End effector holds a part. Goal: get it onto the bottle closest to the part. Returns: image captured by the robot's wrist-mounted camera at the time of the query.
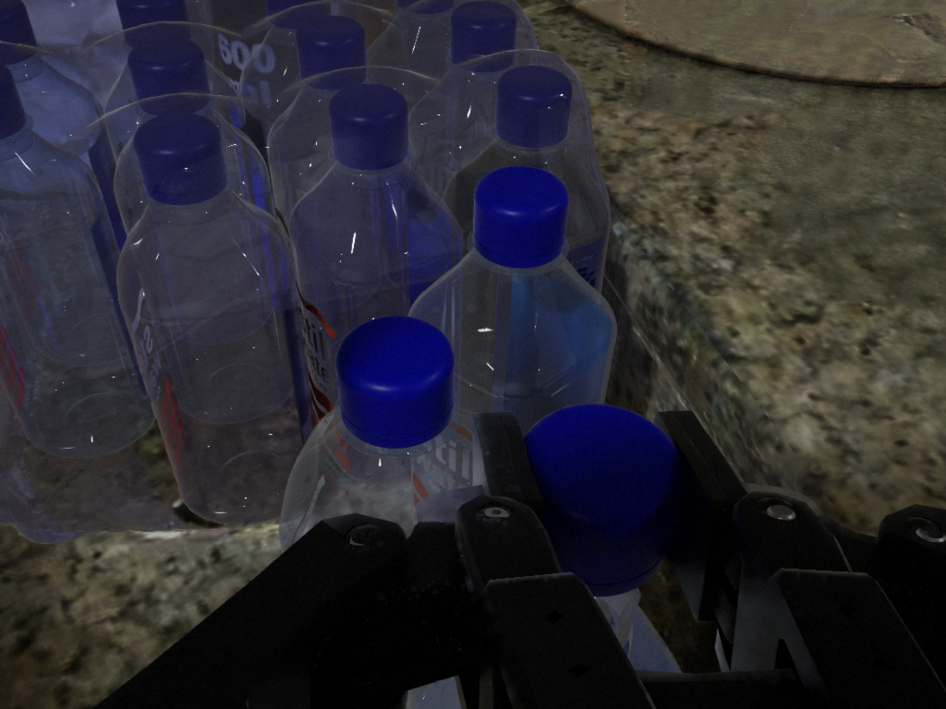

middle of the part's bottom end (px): (588, 528)
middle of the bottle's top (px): (578, 583)
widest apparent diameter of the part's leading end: 160 px
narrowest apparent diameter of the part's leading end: 127 px
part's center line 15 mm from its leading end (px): (598, 477)
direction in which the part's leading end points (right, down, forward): [-0.03, 0.73, 0.68]
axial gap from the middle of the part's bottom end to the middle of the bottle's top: 13.3 mm
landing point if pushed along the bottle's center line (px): (580, 569)
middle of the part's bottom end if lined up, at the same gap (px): (586, 542)
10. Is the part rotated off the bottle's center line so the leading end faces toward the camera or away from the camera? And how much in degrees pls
0 degrees
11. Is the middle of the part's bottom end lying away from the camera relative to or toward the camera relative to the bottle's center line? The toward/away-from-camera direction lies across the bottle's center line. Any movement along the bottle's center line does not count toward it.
away
